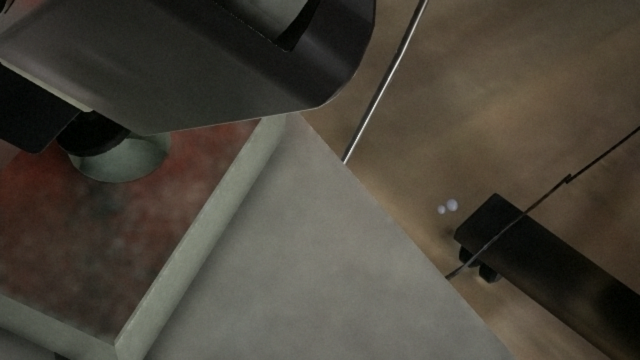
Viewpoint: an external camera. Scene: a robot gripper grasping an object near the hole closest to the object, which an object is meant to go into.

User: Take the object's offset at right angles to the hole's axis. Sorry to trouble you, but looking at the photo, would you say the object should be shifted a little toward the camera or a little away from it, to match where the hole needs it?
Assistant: toward
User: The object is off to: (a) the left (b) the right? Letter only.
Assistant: a
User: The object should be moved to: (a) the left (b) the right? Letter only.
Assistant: b
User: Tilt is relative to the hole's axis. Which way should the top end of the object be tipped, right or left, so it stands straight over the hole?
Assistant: It should be tipped right.
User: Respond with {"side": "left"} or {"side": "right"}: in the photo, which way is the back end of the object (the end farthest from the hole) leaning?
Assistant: {"side": "left"}
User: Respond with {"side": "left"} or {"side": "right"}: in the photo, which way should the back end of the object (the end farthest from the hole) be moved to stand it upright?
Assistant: {"side": "right"}
